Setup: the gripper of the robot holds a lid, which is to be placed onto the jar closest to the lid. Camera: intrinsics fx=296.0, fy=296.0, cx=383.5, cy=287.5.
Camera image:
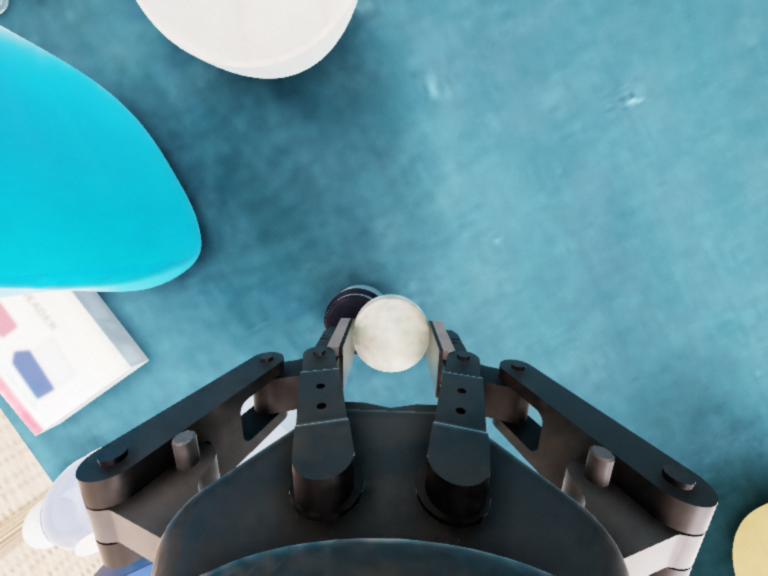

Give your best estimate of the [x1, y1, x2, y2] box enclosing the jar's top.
[324, 295, 384, 354]
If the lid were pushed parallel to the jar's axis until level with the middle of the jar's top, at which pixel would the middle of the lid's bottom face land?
(391, 327)
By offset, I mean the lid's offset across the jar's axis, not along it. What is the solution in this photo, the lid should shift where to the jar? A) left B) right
A
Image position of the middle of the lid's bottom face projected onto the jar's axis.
(353, 328)
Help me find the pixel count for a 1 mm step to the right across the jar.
1.8
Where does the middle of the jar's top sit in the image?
(354, 325)
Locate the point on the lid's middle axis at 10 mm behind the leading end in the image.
(390, 336)
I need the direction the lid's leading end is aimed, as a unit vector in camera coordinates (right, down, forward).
[0.03, -0.19, 0.98]
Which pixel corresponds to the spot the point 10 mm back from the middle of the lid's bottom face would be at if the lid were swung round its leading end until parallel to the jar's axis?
(390, 334)
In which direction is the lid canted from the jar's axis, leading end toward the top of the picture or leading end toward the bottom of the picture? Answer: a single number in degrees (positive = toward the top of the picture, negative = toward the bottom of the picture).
4.5
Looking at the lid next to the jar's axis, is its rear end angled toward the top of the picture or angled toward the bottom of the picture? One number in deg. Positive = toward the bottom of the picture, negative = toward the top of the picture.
4.5
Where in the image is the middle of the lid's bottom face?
(390, 329)
